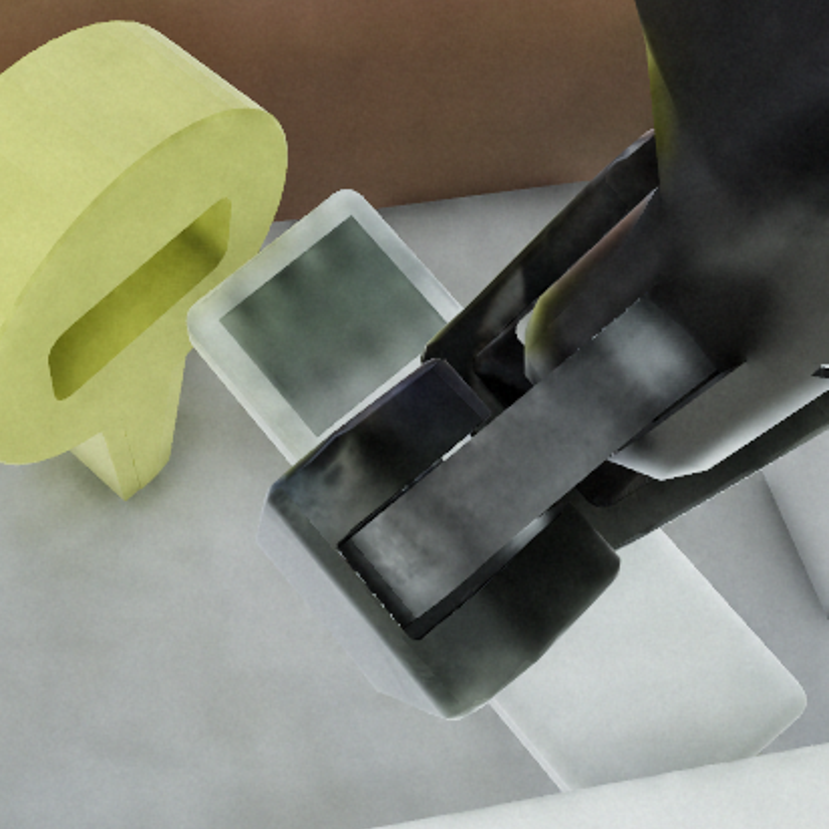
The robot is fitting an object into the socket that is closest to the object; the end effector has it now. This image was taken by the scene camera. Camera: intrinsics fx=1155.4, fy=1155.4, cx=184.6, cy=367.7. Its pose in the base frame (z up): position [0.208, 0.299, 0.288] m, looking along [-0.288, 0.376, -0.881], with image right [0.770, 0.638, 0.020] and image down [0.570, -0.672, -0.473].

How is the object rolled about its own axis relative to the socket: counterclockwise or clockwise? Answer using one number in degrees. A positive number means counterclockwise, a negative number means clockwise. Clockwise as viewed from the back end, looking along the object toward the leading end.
+14
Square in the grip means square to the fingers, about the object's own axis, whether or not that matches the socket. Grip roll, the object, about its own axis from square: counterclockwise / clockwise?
counterclockwise
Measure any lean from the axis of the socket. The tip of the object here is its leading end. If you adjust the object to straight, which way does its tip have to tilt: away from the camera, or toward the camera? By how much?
Away from the camera, 6 degrees
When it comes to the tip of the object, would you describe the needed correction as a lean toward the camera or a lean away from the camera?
Away
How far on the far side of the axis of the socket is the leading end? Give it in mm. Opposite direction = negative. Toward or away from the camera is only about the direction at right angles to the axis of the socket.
+14
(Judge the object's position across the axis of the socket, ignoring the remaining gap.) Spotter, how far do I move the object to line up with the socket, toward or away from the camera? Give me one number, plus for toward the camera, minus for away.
+14 mm
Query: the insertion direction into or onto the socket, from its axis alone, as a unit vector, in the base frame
[-1.00, 0.07, 0.00]
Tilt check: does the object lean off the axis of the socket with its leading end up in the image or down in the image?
up
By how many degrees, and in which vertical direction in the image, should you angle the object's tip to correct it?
10° down
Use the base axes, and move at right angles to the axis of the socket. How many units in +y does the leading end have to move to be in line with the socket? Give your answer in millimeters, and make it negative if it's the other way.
-24
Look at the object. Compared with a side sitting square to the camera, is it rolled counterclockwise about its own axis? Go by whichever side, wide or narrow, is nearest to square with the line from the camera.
no
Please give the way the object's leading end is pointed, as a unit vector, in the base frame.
[-0.97, 0.18, 0.18]
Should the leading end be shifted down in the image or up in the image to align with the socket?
down
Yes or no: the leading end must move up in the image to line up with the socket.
no
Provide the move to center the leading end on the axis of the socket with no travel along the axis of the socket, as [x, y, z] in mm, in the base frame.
[-1.8, -24.1, 3.4]
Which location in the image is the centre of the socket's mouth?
[144, 299]
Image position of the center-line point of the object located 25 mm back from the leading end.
[348, 355]
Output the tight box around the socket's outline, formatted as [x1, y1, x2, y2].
[45, 187, 233, 408]
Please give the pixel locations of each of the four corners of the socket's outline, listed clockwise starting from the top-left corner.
[45, 347], [233, 187], [226, 258], [56, 408]
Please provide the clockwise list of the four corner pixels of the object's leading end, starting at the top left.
[180, 310], [346, 179], [339, 209], [184, 331]
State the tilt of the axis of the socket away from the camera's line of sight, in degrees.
68 deg
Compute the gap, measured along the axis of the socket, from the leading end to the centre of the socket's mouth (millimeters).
8 mm
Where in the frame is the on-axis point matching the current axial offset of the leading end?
[176, 326]
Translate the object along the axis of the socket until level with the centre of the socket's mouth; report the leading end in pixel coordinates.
[231, 232]
